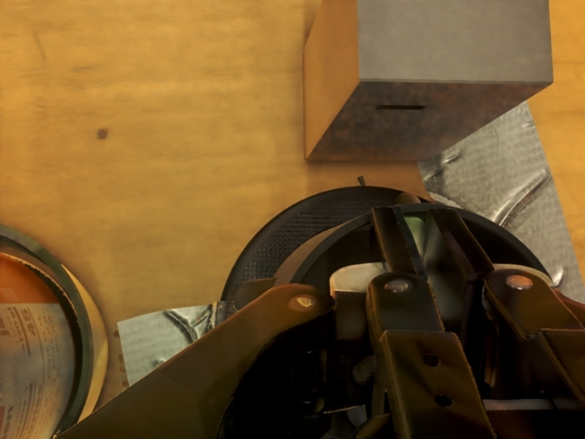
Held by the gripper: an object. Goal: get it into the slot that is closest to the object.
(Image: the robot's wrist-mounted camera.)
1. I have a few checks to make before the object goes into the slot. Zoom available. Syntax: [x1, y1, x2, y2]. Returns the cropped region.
[310, 60, 490, 240]
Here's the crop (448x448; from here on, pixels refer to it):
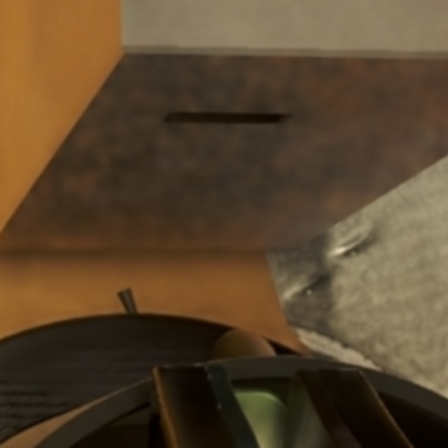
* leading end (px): (241, 389)
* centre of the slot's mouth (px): (227, 118)
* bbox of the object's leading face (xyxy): [196, 386, 287, 392]
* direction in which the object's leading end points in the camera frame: [-0.01, -0.99, 0.10]
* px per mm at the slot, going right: 9.8
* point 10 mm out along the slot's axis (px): (230, 213)
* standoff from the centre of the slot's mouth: 27.9 mm
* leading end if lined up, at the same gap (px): (236, 386)
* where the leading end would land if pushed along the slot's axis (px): (231, 126)

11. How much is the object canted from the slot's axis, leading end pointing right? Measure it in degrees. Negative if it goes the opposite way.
0

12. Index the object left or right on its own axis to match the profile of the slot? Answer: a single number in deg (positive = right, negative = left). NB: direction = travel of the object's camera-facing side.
14

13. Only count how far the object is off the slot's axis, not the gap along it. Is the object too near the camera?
No

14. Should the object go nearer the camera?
Yes
